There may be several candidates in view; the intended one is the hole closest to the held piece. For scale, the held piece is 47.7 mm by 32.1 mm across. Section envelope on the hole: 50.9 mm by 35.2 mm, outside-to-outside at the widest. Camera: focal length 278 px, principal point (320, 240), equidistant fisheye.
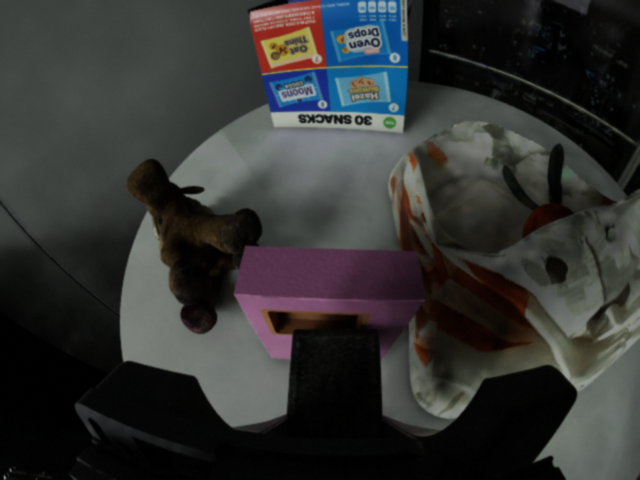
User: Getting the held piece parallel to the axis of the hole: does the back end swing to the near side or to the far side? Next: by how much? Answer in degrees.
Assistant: near side, 1 deg
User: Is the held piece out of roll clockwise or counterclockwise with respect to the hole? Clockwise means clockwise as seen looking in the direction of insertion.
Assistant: counterclockwise
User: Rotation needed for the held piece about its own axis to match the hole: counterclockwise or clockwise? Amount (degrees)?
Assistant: clockwise, 5 deg
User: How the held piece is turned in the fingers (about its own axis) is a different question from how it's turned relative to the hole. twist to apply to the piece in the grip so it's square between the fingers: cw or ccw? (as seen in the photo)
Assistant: cw
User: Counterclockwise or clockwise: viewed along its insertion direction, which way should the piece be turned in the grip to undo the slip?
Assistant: It should be turned clockwise in the grip.
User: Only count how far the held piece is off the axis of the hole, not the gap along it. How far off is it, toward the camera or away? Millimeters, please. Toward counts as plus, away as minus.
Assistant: -9.3 mm
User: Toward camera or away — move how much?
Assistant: 9.3 mm toward the camera.
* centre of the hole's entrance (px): (315, 325)
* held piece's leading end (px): (336, 337)
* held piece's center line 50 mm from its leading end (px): (335, 420)
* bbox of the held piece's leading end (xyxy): [292, 327, 378, 344]
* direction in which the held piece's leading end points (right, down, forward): [0.03, -0.78, 0.62]
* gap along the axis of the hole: 3.3 mm
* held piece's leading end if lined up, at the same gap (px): (315, 331)
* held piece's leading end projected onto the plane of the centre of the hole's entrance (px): (336, 331)
